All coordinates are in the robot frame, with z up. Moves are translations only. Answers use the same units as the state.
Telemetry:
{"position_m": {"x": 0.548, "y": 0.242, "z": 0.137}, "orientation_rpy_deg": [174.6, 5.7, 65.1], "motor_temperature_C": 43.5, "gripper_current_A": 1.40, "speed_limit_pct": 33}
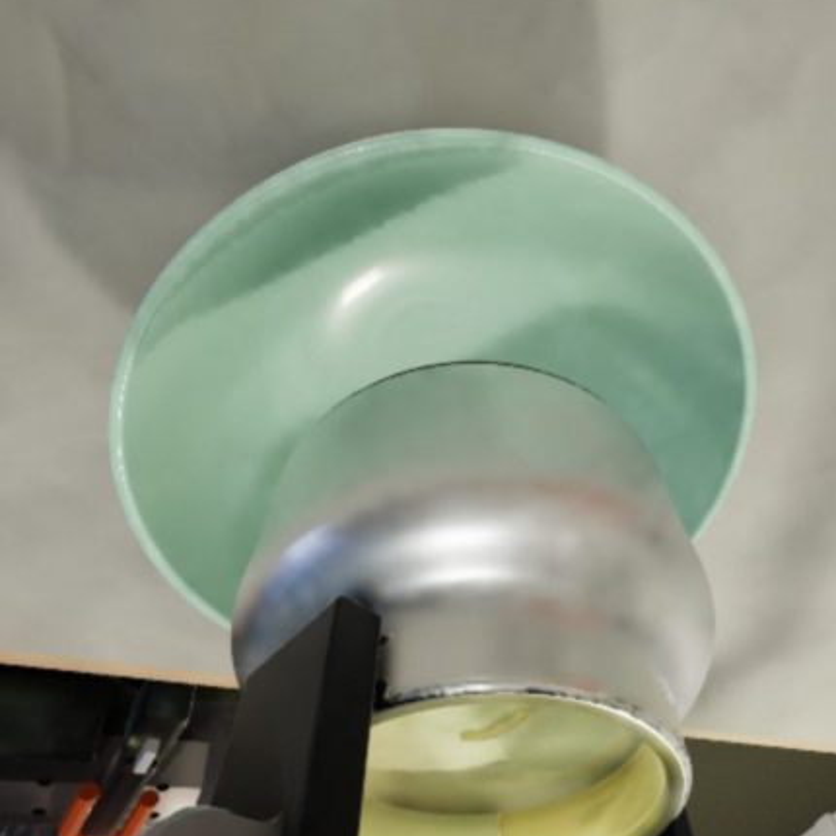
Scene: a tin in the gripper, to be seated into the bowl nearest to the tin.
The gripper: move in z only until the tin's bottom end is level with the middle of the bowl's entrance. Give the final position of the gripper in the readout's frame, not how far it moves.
{"x": 0.548, "y": 0.242, "z": 0.118}
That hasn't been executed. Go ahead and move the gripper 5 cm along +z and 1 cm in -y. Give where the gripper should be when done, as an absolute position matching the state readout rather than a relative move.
{"x": 0.548, "y": 0.232, "z": 0.187}
